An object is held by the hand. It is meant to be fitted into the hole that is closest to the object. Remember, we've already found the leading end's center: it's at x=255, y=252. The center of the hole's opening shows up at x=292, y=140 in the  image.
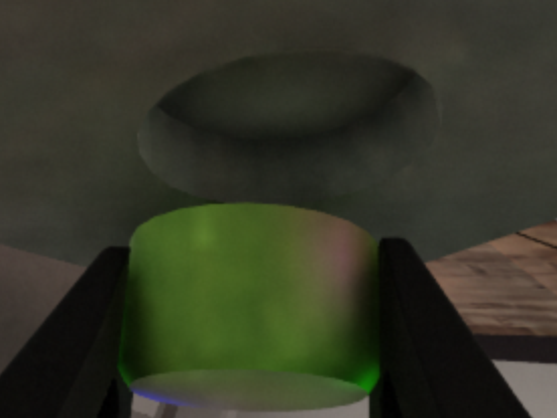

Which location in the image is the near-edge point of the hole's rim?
x=287, y=49
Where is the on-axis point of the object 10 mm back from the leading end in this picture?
x=252, y=332
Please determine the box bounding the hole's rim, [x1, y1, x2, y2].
[137, 49, 443, 205]
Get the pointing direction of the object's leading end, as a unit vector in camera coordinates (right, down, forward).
[0.02, -0.91, 0.42]
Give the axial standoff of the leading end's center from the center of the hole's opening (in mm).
8.4
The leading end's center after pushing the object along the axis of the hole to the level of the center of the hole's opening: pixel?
x=250, y=191
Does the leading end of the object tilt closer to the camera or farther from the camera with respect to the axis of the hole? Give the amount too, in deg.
1° closer
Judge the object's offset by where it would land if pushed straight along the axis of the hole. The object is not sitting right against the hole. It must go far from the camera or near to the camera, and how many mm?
Near to the camera, by 12.1 mm.
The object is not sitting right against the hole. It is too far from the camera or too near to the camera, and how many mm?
Too far from the camera, by 12.1 mm.
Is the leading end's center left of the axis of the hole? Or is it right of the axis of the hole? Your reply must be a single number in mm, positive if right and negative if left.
-5.7
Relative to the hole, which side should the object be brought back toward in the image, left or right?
Right
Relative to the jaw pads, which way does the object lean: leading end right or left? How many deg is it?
0°
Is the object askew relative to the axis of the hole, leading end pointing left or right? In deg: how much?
7° right
